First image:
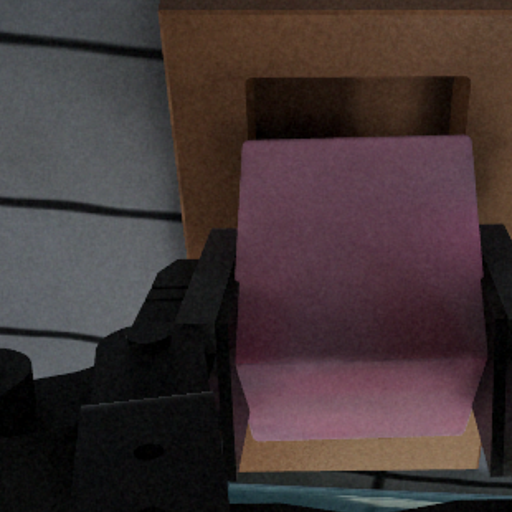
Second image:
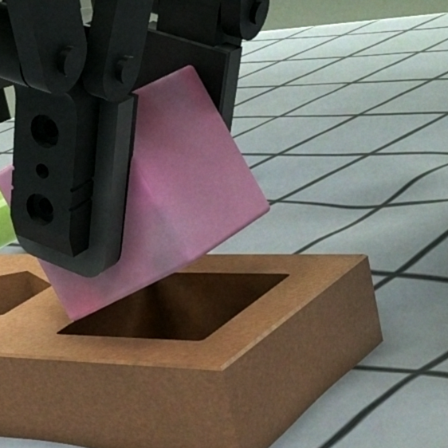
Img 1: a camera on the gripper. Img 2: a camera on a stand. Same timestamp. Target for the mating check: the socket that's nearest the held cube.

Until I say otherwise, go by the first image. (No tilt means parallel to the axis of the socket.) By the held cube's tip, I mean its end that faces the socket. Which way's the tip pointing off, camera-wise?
Toward the camera.

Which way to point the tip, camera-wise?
Away from the camera.

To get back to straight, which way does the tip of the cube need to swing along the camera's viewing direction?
Away from the camera

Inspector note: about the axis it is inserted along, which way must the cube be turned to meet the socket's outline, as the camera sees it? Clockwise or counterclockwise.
clockwise

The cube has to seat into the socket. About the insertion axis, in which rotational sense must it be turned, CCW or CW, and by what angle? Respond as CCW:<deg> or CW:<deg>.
CW:2

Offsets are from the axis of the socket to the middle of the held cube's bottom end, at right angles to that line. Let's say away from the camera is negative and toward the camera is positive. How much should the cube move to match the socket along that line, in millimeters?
-2 mm

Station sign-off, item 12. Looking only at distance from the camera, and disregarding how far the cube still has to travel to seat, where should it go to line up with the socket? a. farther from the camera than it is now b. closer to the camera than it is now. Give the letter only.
a
